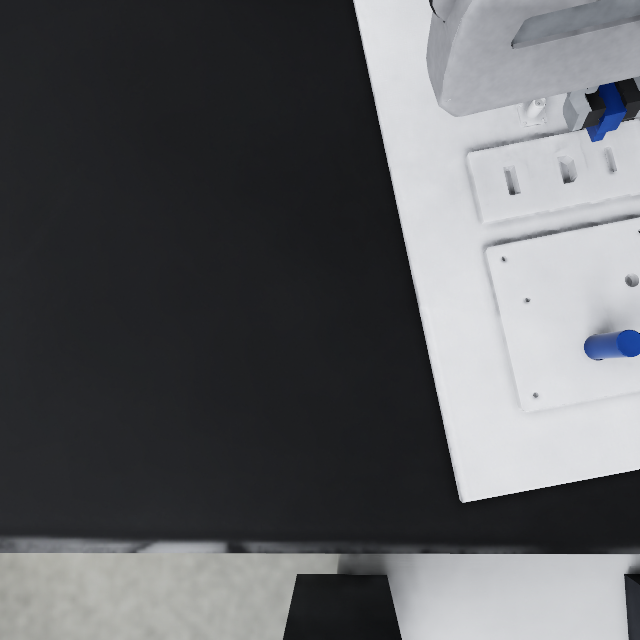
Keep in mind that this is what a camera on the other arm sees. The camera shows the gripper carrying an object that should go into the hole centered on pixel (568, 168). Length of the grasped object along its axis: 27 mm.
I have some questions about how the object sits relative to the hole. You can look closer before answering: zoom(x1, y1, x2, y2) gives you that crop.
zoom(500, 90, 640, 230)
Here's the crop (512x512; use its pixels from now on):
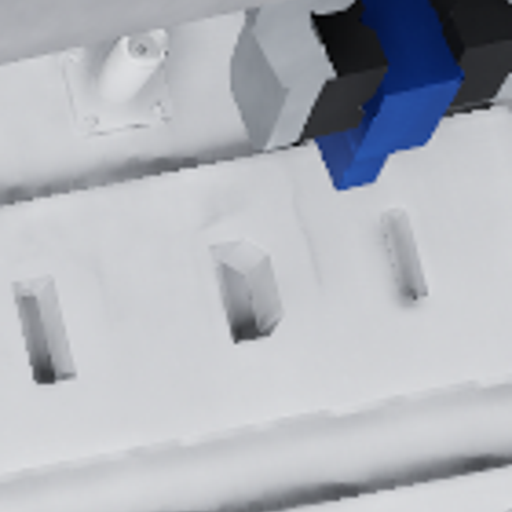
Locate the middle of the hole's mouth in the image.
(249, 288)
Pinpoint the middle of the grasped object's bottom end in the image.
(344, 145)
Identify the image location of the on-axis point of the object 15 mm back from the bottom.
(375, 83)
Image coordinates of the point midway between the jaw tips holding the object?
(366, 95)
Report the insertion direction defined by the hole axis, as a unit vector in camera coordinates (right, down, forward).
[0.04, 0.10, 0.99]
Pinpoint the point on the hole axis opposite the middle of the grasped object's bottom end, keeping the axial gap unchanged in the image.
(337, 209)
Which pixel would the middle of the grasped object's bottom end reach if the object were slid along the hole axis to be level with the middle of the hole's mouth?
(255, 230)
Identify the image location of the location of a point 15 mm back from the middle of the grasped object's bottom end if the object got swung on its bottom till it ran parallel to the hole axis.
(388, 102)
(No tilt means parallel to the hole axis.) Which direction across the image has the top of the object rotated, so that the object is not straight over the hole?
Left
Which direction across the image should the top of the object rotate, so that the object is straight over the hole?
Right
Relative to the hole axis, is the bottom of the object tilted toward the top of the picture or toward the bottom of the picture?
Down
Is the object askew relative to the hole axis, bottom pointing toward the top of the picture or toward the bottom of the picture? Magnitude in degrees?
13° down
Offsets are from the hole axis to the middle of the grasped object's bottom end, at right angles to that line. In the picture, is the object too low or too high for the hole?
It's too high in the picture.
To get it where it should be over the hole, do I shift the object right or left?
left
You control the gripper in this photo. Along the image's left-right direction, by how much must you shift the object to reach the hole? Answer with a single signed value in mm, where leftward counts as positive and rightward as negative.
+1.6 mm
